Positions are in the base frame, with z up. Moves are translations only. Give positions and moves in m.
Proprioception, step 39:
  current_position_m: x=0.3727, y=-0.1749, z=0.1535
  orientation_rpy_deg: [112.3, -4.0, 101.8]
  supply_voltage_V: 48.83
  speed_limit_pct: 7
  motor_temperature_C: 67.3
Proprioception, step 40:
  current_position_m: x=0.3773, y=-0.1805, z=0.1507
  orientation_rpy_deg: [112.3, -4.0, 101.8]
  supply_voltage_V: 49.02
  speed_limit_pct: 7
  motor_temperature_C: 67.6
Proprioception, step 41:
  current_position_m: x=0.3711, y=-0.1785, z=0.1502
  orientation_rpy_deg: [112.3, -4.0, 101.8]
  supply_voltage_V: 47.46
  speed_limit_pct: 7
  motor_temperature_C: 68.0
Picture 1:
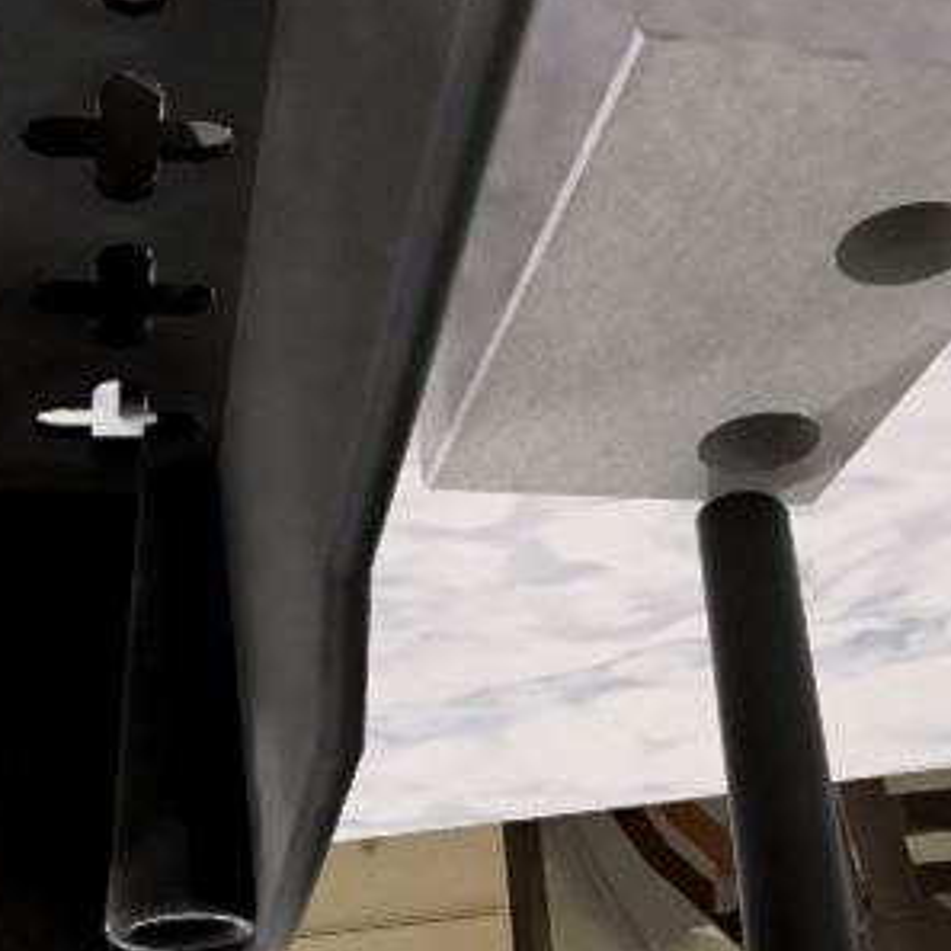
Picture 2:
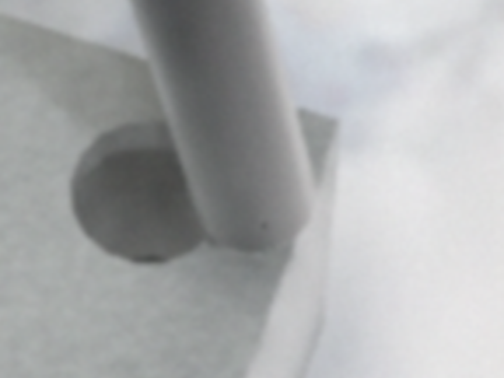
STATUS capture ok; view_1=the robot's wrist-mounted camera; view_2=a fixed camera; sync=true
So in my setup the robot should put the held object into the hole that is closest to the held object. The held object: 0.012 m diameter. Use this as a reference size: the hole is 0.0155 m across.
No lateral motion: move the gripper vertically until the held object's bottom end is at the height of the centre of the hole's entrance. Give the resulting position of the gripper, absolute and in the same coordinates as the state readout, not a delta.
x=0.3711, y=-0.1785, z=0.1460
